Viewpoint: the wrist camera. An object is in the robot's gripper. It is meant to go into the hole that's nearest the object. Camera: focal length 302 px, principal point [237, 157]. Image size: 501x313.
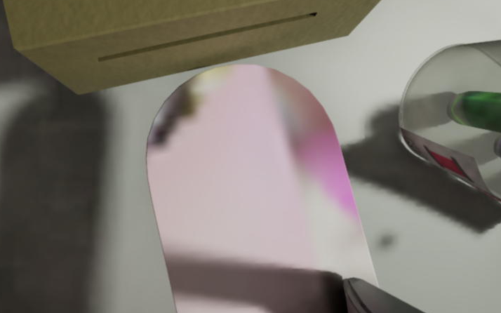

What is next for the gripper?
Roll the object 5° clockwise, as seen from its tail end. Move the object 11 mm towards the camera. Then slide it straight in.
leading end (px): [219, 66]
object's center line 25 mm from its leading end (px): [244, 162]
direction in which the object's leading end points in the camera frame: [-0.25, -0.97, 0.07]
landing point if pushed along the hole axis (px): [216, 56]
